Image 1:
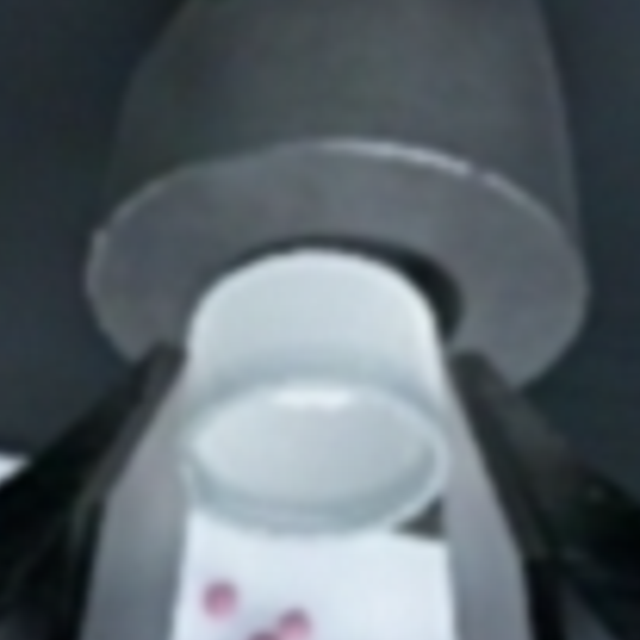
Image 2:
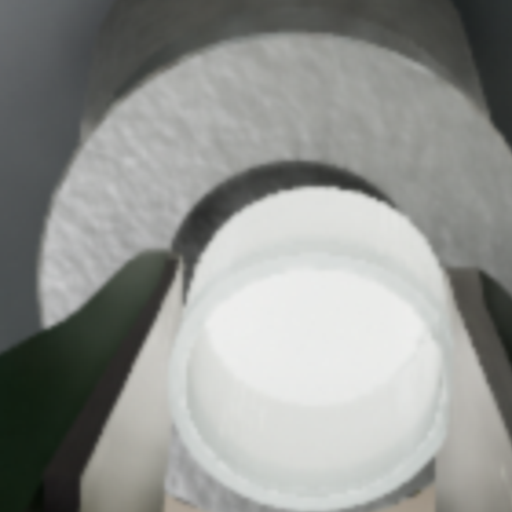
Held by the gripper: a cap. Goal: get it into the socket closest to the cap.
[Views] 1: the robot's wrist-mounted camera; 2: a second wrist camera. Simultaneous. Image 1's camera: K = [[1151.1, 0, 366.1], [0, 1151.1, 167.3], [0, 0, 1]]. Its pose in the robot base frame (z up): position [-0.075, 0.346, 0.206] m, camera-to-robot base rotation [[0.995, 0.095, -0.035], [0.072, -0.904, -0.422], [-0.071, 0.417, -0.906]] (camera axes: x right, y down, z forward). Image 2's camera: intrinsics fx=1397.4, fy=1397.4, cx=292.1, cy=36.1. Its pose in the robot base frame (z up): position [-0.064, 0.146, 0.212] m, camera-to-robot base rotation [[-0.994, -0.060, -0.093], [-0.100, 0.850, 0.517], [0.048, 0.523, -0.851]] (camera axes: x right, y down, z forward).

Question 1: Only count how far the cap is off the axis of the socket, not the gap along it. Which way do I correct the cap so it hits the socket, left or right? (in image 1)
right

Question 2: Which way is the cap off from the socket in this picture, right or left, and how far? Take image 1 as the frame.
Left, 3.0 mm

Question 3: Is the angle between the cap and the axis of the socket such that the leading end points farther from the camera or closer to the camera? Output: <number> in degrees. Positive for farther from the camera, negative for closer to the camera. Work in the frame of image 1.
+8

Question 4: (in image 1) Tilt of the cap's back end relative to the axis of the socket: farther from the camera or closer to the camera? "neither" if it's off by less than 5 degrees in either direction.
closer

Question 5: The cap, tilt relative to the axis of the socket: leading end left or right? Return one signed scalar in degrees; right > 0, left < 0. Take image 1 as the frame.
-2
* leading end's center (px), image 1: [313, 331]
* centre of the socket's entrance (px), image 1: [337, 311]
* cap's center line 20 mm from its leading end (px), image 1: [310, 462]
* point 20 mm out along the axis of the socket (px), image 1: [332, 450]
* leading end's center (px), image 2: [317, 298]
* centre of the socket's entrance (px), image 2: [293, 286]
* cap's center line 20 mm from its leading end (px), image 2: [314, 380]
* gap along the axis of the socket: 3.5 mm
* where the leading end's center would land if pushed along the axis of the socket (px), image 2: [316, 289]
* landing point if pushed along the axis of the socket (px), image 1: [314, 309]
